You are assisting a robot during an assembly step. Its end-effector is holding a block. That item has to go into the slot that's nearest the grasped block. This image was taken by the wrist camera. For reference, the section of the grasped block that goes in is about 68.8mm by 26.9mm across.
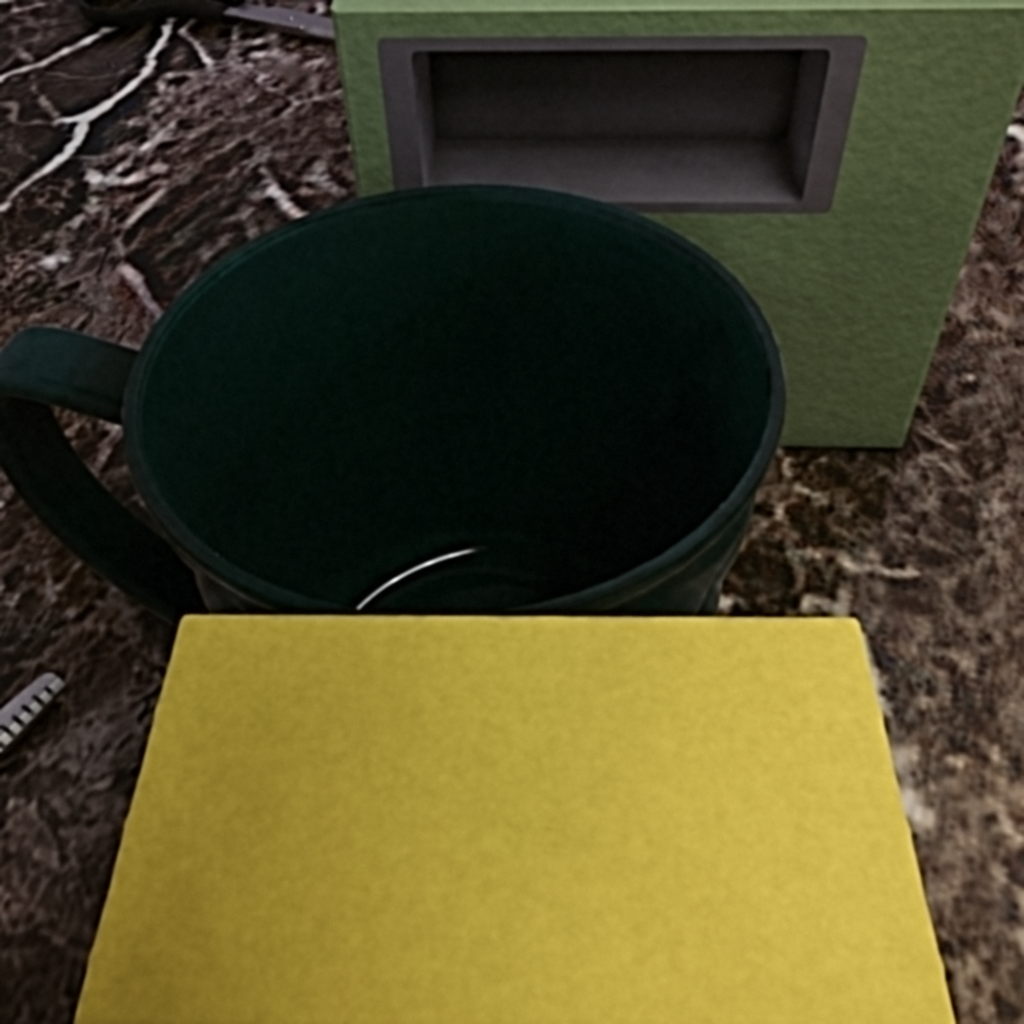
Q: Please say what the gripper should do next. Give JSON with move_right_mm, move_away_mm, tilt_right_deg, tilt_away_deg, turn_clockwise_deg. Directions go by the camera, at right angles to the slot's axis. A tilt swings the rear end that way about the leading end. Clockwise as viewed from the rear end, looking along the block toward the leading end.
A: {"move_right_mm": 12.9, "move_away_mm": 0.6, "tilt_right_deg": -2, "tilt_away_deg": 0, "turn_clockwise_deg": -1}

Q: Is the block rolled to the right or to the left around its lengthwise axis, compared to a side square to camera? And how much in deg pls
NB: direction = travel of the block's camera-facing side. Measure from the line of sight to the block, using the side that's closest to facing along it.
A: 1° left

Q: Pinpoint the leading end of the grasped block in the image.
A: (518, 684)

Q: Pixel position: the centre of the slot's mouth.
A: (615, 130)

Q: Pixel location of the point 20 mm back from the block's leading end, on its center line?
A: (516, 857)

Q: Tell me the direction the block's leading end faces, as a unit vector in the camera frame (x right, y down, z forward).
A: [0.01, -0.74, 0.67]

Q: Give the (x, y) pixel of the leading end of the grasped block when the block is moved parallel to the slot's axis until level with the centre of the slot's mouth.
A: (544, 128)

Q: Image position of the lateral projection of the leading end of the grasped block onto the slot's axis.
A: (636, 688)
